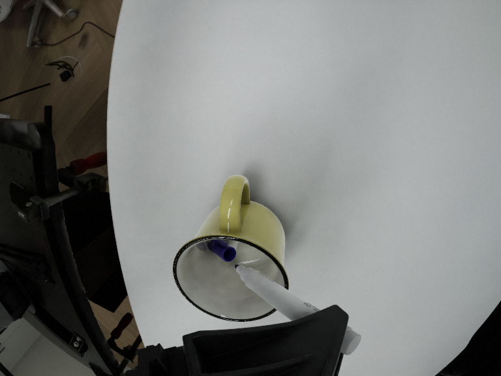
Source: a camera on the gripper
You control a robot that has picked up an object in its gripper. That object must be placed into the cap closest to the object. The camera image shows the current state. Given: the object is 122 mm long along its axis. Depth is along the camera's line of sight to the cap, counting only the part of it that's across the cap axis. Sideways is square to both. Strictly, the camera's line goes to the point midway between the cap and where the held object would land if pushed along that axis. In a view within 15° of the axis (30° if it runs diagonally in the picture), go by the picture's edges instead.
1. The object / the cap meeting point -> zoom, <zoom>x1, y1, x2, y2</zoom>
<zoom>180, 210, 280, 310</zoom>
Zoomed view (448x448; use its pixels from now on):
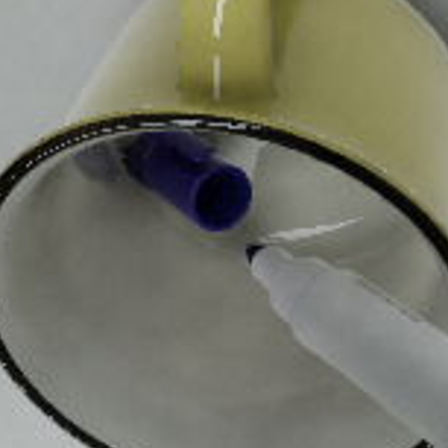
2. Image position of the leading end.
[249, 248]
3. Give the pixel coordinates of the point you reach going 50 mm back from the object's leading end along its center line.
[403, 363]
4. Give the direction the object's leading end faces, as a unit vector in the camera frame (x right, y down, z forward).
[-0.53, -0.09, 0.85]
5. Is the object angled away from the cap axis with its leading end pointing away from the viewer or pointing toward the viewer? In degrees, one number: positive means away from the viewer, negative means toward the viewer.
1
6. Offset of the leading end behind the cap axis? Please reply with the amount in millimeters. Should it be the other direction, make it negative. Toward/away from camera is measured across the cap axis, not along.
-6.8
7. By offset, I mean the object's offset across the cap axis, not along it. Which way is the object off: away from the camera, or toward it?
toward
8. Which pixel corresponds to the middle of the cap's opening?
[221, 199]
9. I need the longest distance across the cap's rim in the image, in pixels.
60 px
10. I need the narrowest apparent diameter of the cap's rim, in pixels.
49 px
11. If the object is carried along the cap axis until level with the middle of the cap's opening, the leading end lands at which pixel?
[186, 203]
